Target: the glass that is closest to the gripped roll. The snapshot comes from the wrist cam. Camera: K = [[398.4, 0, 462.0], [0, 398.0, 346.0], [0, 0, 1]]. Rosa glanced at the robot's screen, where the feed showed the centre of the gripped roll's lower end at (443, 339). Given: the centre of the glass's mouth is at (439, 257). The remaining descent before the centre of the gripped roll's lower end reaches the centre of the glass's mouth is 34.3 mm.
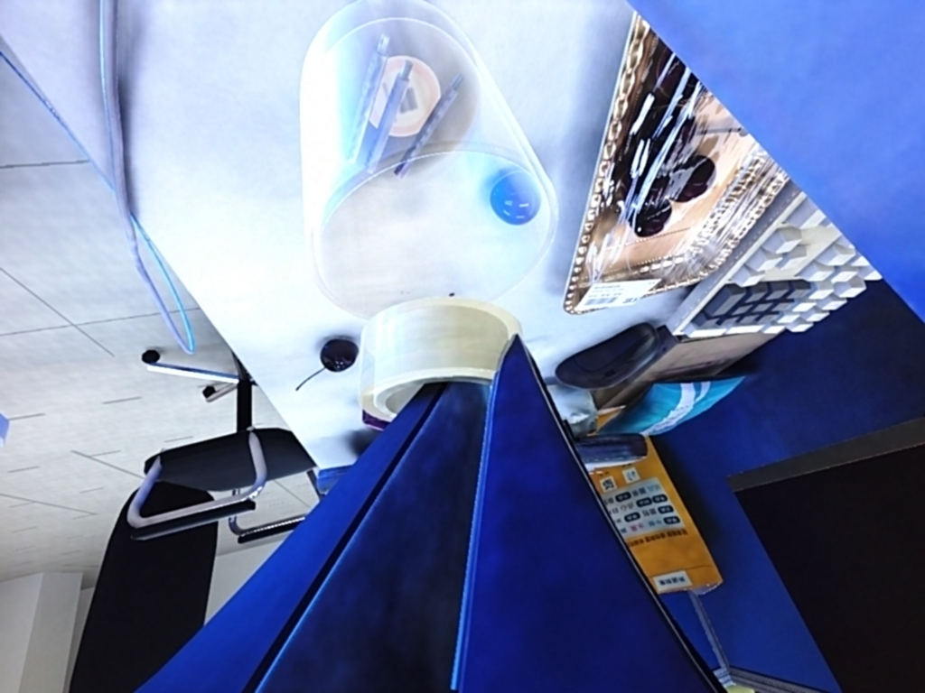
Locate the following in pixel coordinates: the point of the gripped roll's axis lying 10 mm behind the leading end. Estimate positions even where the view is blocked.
(444, 375)
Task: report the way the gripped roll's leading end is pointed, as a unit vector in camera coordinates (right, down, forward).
[-0.06, -0.90, 0.44]
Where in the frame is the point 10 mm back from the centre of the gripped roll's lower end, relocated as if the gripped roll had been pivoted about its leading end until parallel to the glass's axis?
(451, 373)
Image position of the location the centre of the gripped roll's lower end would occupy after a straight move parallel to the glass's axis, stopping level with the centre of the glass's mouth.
(417, 242)
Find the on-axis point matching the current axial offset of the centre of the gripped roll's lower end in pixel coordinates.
(466, 349)
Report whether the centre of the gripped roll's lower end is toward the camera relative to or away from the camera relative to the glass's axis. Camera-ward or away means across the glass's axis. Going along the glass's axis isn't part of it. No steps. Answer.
Toward
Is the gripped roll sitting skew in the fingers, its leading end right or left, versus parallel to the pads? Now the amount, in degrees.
0.1° right
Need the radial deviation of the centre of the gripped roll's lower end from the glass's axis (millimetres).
10.4
